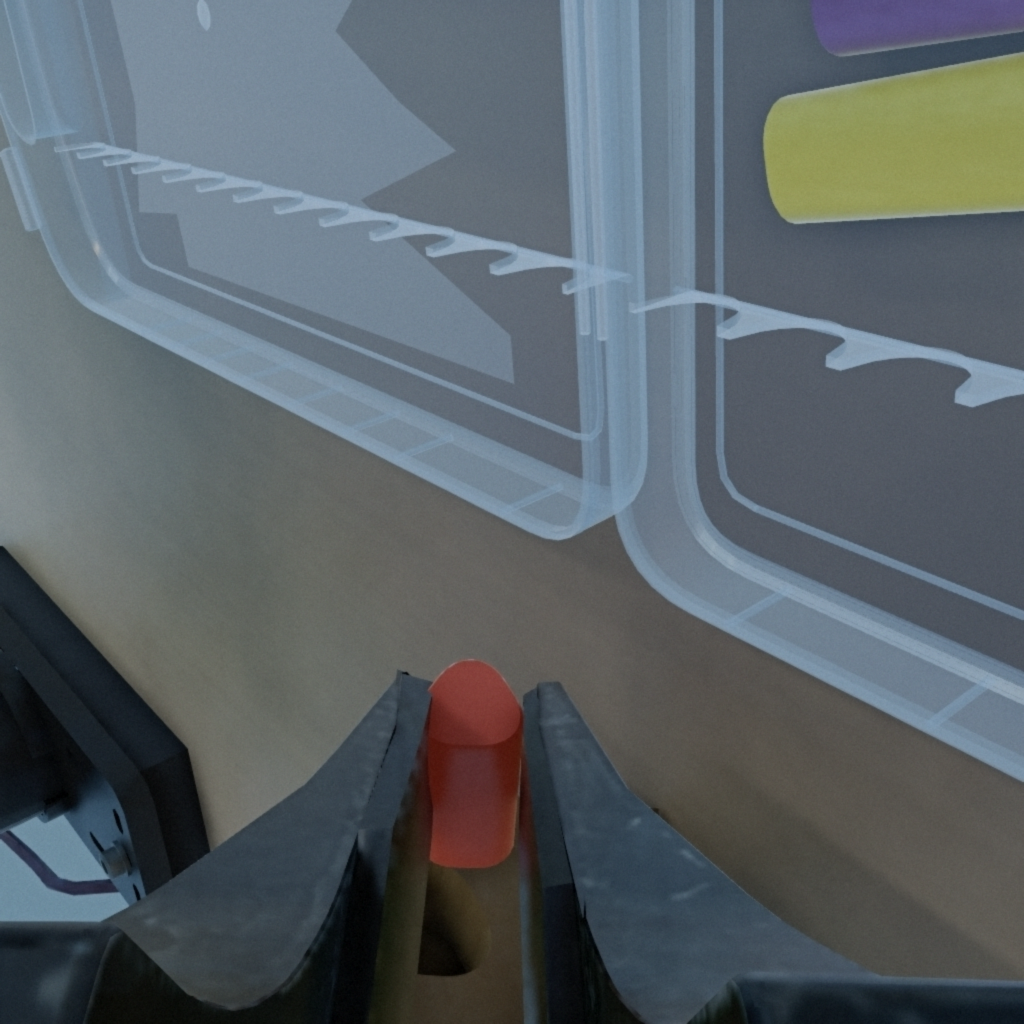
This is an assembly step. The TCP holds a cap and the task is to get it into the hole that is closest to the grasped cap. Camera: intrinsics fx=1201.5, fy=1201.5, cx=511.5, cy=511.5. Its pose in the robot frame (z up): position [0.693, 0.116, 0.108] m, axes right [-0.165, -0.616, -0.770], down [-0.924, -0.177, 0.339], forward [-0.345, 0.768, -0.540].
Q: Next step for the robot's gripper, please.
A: Swing the cap's back end 5° right and 8° farther from the camera, pivoting on its leading end. Shift the cap 2.1 mm left and 2.8 mm closer to the camera. Then push it straight in.
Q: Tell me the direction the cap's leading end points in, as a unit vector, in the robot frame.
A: [-0.85, 0.50, -0.17]
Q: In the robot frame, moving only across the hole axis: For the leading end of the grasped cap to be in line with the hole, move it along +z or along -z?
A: +z
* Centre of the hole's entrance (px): x=430, y=922
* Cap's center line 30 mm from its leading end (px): x=469, y=715
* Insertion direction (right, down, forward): [-0.15, 0.72, 0.67]
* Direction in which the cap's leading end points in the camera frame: [-0.04, 0.64, 0.77]
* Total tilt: 10°
